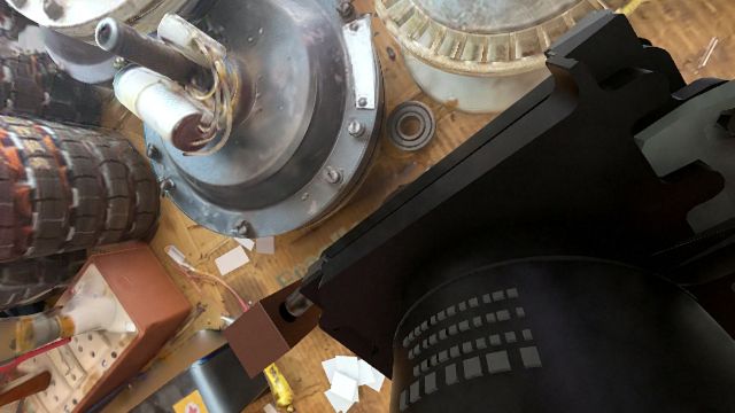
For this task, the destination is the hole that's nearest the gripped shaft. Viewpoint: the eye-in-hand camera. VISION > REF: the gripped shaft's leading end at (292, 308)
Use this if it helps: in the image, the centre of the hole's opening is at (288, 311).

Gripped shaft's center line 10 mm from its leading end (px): (301, 299)
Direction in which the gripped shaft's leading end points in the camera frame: [-0.69, 0.67, 0.26]
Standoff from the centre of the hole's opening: 3.7 mm
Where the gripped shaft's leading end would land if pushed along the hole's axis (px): (288, 311)
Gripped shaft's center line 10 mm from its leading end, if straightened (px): (302, 300)

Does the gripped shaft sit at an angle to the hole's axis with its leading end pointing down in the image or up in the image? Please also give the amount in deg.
Down, 4 degrees
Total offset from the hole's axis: 0.4 mm
